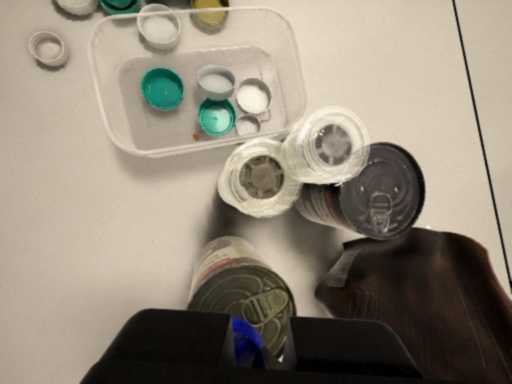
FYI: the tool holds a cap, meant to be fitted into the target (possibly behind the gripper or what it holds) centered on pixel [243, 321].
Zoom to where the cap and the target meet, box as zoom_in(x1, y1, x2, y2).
zoom_in(70, 114, 340, 384)
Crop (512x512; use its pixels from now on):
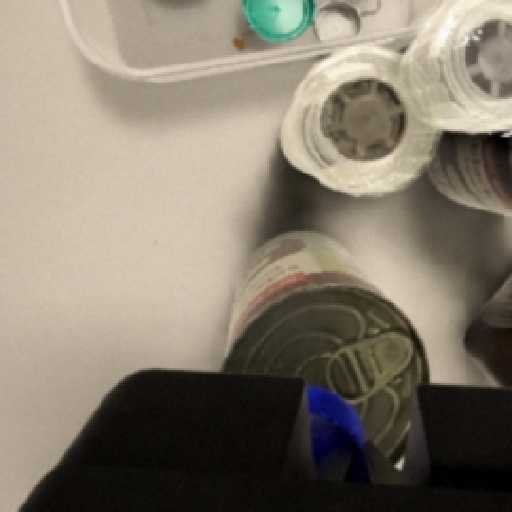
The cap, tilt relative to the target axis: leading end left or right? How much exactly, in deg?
right, 15°
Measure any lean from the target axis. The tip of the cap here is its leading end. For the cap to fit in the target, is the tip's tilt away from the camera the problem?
No
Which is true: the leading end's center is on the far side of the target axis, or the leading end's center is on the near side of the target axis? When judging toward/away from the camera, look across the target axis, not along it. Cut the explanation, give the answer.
far side
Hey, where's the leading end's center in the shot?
x=303, y=436
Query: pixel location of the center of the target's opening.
x=328, y=393
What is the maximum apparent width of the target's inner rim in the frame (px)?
223 px
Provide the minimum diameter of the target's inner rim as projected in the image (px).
198 px
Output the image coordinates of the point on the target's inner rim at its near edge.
x=306, y=290
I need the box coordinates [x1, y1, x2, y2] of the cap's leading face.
[241, 382, 365, 488]
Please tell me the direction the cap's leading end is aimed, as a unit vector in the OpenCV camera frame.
[0.03, -0.19, 0.98]
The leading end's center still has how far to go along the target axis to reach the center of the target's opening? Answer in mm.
10 mm
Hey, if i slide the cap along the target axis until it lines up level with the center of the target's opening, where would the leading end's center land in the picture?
x=300, y=418
